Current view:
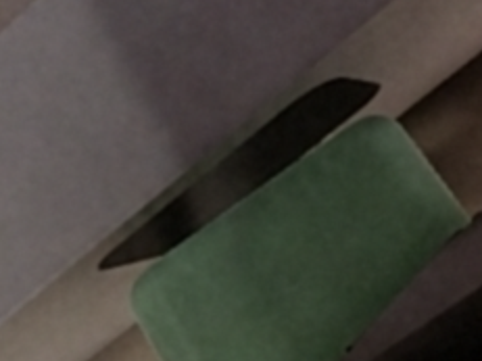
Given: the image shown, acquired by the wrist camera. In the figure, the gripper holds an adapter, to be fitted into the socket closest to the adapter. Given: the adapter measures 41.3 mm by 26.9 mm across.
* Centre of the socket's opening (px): (244, 175)
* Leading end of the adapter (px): (263, 203)
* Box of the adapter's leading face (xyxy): [112, 99, 388, 290]
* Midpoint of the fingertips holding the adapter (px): (392, 343)
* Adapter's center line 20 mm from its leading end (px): (349, 333)
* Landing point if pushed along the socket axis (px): (240, 167)
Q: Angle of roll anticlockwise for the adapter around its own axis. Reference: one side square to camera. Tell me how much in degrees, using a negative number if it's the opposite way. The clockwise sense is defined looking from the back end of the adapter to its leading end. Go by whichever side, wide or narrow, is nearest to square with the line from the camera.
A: +5.0
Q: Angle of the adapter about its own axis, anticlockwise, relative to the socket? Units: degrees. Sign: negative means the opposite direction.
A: -16.3
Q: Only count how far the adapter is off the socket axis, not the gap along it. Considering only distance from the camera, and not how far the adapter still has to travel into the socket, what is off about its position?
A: It is too close to the camera
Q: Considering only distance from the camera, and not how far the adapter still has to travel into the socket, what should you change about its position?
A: Move it farther from the camera
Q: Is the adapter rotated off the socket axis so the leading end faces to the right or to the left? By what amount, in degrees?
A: Right, 0.1°
